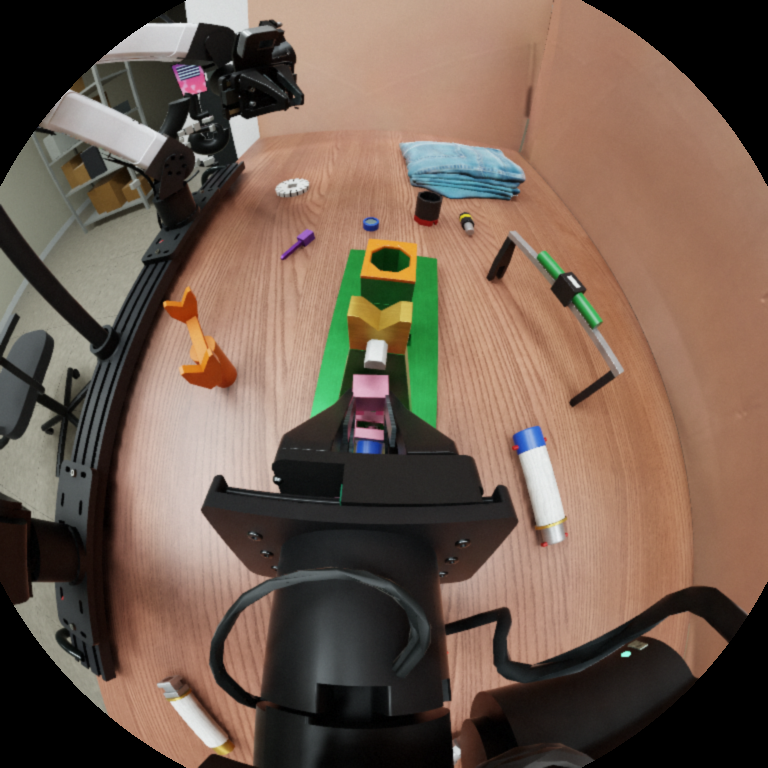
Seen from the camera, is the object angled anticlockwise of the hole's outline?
Yes
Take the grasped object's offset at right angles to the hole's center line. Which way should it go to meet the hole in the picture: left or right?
Right
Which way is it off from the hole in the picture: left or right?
Left
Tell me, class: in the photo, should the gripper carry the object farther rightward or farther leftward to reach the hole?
It should carry it farther rightward.
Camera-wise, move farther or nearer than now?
Nearer
